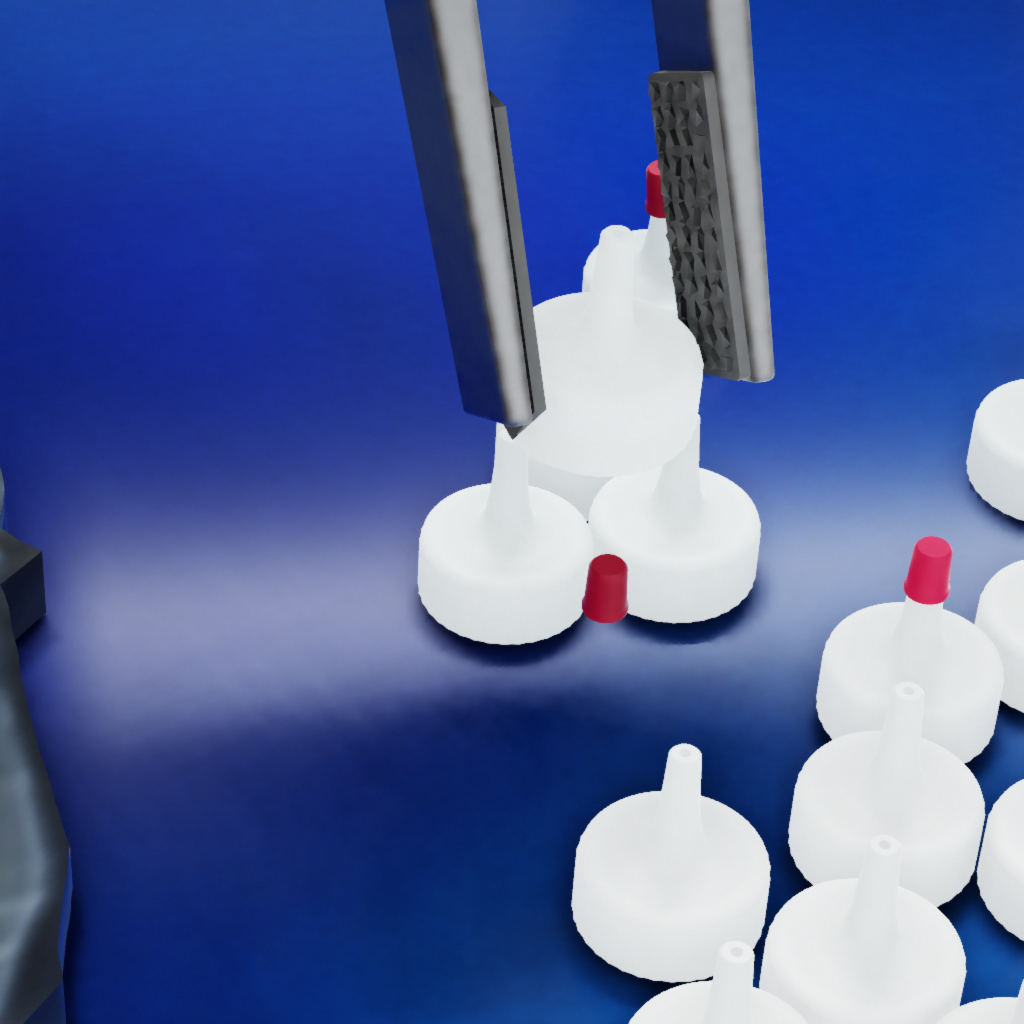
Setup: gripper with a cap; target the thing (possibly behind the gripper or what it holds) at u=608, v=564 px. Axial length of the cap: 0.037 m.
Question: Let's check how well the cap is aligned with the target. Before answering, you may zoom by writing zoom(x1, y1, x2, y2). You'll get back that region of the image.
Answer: zoom(390, 200, 810, 620)
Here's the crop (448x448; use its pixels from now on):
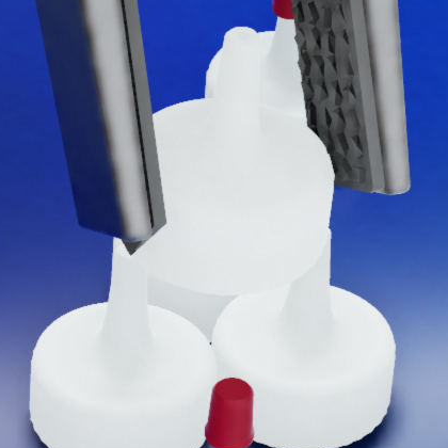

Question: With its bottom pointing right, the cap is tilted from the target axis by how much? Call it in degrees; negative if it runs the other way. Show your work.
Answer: Bottom at (221, 226)
30 mm back along its center line: (238, 74)
If it were straight, that would be at (234, 68)
The difference has a component of 5.1 px right
At about 6.64 px/mm, that's 5.1 / 6.64 = 0.8 mm
Its tail end leans asin(0.8 / 30) = 2° that way, so its bottom points left
=> -2

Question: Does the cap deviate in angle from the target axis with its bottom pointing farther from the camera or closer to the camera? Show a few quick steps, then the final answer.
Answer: If it were straight, the cap would be seen about 52° from end-on
It's seen about 50° from end-on
Its tail end leans 52 - 50 = 2° closer to the camera, so its bottom points farther from the camera
=> farther

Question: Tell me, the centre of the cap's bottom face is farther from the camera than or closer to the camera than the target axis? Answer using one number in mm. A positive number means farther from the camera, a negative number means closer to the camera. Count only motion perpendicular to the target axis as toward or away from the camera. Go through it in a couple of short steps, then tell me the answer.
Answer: Bottom at (221, 226), target at (233, 389)
Gap along the axis ≈ 33.5 mm
Pushed straight on, it lands at (208, 388)
Its miss has a component of 1.6 px closer to the camera
Scale that way ≈ 3.97 px/mm
Offset = 1.6 / 3.97 = 0.4 mm
=> -0.4

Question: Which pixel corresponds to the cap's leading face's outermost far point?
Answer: (227, 159)

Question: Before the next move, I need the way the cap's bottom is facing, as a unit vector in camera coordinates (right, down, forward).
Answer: [-0.07, 0.74, 0.67]
